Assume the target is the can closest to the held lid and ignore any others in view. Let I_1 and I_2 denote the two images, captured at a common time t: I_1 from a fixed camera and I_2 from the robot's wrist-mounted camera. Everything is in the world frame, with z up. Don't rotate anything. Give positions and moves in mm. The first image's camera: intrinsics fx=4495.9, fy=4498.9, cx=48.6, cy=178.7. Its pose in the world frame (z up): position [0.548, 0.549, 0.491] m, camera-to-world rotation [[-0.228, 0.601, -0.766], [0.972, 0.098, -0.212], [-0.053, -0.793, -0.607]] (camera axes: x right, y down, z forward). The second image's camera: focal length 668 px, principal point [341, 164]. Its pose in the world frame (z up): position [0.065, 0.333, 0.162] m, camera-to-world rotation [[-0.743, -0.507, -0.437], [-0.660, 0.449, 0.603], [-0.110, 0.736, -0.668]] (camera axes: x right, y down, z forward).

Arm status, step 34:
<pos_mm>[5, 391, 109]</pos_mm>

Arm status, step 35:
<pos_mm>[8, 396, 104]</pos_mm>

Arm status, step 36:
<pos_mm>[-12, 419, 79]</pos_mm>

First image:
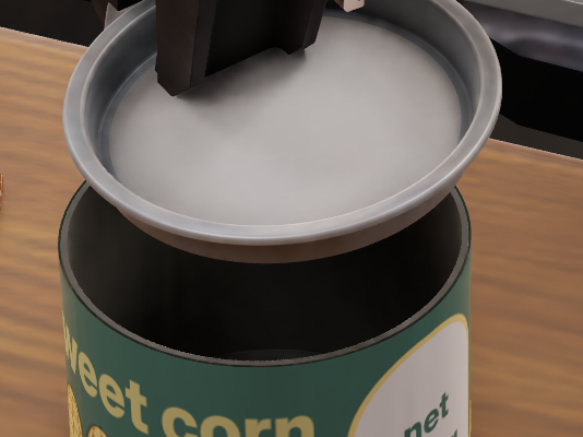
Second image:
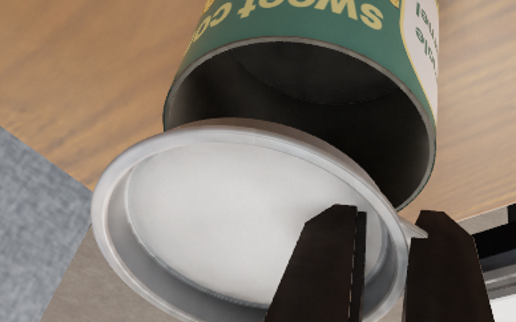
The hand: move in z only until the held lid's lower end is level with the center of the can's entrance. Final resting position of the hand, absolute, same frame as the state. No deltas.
[-12, 419, 56]
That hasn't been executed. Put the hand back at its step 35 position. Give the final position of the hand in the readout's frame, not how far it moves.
[8, 396, 104]
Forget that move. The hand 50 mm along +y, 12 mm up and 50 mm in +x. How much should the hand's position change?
[50, 50, 12]
